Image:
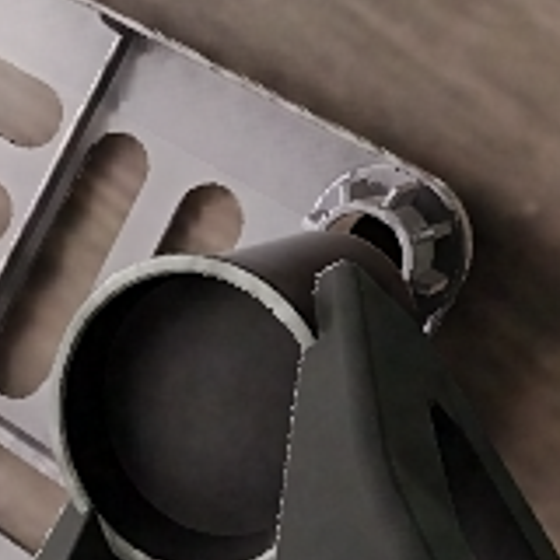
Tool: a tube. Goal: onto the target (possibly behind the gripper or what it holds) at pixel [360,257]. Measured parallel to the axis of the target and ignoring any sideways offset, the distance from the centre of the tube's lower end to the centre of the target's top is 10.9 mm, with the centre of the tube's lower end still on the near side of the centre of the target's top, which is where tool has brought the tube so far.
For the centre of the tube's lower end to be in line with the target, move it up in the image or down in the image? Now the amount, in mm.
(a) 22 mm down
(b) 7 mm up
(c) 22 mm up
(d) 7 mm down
b

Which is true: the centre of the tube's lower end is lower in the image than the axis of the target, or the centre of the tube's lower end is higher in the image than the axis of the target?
Lower

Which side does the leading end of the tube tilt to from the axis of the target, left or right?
Right

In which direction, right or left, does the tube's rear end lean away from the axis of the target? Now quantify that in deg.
Left, 6°

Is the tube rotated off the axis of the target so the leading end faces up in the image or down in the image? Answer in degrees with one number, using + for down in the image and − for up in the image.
-5

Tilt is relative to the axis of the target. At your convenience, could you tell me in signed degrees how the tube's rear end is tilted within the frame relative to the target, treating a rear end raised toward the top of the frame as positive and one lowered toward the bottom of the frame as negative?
-5°

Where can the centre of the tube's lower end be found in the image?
x=330, y=324

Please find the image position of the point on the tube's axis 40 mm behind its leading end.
x=187, y=420

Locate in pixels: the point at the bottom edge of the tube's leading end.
x=333, y=422

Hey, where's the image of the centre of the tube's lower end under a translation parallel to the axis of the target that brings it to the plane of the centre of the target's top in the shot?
x=347, y=314
